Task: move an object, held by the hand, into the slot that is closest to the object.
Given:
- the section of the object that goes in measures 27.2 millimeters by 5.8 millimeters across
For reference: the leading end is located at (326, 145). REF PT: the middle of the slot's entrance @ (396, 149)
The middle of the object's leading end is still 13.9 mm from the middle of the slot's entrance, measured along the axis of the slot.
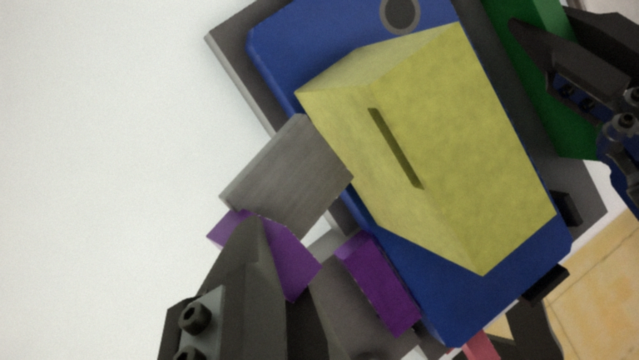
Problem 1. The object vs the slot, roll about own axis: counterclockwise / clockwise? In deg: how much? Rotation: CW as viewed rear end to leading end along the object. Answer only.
9.7° clockwise

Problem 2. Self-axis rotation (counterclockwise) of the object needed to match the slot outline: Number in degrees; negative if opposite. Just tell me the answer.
9.7

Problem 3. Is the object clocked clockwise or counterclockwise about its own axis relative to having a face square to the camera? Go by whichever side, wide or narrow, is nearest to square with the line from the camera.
clockwise

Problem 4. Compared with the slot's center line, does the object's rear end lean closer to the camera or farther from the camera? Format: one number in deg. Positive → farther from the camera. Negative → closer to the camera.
-6.7

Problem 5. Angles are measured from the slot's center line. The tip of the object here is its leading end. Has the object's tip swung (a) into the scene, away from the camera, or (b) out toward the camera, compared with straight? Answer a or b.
a

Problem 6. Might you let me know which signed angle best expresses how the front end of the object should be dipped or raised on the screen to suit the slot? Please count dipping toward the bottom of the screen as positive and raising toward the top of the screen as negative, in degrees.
+11.9°

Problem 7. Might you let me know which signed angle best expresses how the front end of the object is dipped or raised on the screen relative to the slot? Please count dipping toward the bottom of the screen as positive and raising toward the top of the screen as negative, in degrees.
-11.9°

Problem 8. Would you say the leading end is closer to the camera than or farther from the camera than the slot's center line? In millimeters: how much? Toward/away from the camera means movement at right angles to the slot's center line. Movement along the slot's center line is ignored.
9.2 mm farther

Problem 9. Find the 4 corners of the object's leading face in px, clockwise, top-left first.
(295, 111), (305, 112), (355, 177), (344, 175)

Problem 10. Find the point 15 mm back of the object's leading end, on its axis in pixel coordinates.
(294, 181)

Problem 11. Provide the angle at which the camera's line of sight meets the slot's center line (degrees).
70.9

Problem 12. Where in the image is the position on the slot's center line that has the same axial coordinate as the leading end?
(359, 177)

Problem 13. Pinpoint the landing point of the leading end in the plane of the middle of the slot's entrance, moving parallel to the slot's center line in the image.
(361, 119)

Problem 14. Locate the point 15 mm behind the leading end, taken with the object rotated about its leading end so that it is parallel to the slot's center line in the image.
(286, 174)
